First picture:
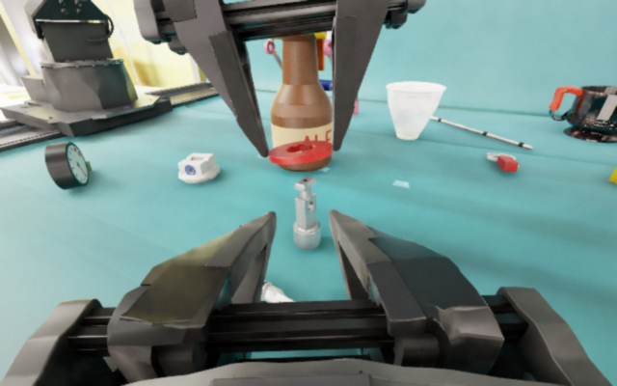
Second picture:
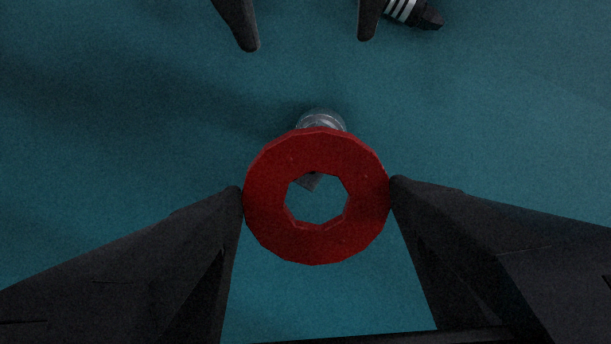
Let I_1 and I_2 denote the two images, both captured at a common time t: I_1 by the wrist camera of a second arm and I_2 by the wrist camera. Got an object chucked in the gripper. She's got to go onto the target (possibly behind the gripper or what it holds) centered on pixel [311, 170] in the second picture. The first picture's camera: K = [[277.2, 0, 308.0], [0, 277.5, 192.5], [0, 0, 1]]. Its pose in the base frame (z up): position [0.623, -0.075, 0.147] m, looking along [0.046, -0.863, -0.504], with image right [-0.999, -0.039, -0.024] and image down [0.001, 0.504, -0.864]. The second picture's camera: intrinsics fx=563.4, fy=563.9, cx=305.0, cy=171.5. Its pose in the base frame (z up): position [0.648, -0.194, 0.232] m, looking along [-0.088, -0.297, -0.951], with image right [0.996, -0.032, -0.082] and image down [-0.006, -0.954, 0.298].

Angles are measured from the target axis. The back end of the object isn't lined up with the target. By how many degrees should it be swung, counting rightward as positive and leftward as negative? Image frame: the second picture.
-7.2°
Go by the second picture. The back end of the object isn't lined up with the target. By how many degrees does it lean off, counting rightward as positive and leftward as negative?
+7.2°
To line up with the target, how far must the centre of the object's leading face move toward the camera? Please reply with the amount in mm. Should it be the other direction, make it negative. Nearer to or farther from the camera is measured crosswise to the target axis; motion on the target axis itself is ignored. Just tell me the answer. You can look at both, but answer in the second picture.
+1
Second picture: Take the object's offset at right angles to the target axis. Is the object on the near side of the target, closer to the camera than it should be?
No
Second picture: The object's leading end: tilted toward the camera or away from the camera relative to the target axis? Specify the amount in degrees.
Toward, 5.4 degrees
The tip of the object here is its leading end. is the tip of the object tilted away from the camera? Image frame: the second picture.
no
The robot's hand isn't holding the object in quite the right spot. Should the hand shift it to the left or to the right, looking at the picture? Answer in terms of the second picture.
It should shift it to the left.
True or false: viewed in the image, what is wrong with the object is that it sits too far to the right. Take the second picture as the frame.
True
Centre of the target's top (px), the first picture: [305, 180]
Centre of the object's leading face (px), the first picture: [300, 155]
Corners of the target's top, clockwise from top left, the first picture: [295, 182], [306, 175], [315, 178], [304, 185]
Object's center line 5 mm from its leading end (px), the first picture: [300, 147]
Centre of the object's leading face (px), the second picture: [316, 195]
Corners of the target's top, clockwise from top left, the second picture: [312, 147], [332, 159], [311, 192], [291, 180]
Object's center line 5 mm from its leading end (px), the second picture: [316, 202]
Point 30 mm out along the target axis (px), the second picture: [304, 202]
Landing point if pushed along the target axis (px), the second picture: [319, 176]
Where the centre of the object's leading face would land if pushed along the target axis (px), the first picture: [301, 179]
